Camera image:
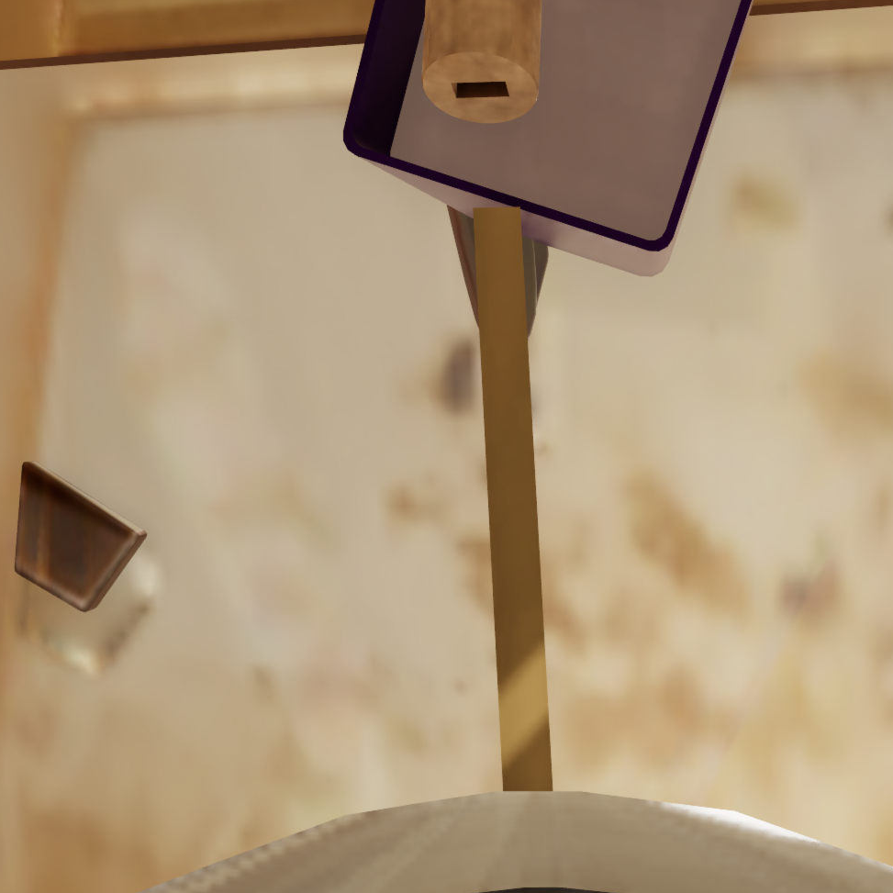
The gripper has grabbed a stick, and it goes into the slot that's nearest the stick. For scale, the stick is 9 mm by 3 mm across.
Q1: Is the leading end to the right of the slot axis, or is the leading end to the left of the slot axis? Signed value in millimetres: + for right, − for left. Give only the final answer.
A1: 4.2

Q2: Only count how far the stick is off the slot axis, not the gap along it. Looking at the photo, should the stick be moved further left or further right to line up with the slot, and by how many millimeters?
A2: Further left, 4.2 mm

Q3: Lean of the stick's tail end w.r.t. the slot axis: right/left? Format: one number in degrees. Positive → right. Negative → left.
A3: 5

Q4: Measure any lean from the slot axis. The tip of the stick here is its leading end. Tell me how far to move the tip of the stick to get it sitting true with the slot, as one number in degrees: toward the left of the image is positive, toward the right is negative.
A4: -5°

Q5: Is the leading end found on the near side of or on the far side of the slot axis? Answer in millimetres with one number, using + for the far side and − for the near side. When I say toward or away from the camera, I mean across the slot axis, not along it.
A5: -2.4

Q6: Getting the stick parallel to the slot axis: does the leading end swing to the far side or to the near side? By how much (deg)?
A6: Far side, 1 degree

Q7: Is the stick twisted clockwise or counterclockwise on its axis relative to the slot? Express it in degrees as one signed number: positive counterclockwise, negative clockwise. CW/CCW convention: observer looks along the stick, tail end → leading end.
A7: -10
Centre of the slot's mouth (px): [480, 89]
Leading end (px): [496, 211]
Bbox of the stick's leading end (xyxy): [472, 206, 520, 215]
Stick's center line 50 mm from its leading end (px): [510, 467]
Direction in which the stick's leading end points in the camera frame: [-0.06, -0.99, 0.08]
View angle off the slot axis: 57 degrees

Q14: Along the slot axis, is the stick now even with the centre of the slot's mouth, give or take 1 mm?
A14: No
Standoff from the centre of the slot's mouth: 25.9 mm
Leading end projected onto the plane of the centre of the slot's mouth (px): [502, 84]
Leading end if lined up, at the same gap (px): [474, 215]
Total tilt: 5 degrees
